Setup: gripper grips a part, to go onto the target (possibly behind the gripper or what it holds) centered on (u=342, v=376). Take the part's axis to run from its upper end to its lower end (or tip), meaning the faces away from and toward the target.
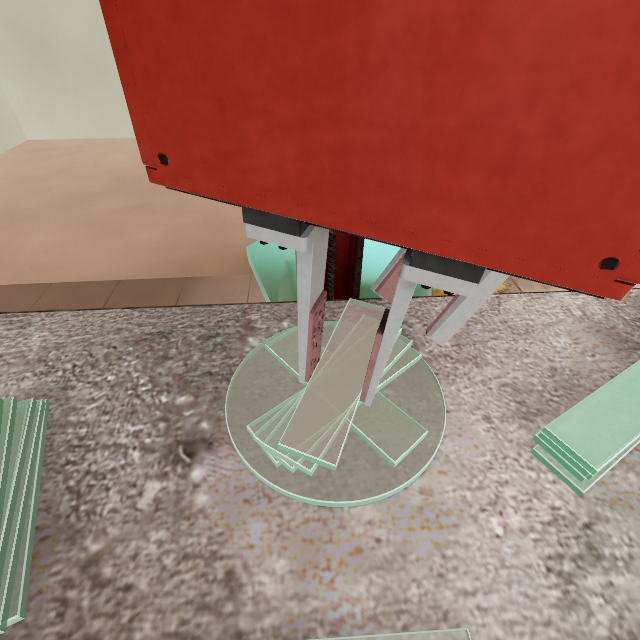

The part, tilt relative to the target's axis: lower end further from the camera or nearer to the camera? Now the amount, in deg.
further, 1.6°

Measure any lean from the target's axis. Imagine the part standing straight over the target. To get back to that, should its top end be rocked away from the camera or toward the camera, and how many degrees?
Away from the camera, 1.6 degrees.

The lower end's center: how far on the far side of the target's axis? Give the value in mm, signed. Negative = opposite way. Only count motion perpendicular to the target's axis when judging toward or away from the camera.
0

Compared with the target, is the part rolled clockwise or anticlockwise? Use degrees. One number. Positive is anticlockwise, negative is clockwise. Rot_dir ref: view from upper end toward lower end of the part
10.6

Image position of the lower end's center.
(343, 369)

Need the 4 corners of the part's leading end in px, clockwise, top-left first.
(349, 302), (389, 313), (335, 471), (277, 448)

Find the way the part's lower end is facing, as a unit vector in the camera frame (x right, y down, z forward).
[-0.07, 0.73, 0.68]

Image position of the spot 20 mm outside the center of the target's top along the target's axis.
(343, 354)

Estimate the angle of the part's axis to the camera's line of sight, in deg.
40.1°

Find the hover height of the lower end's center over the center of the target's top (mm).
7 mm

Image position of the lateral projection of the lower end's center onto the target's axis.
(342, 368)

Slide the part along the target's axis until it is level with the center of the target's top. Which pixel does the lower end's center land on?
(343, 377)
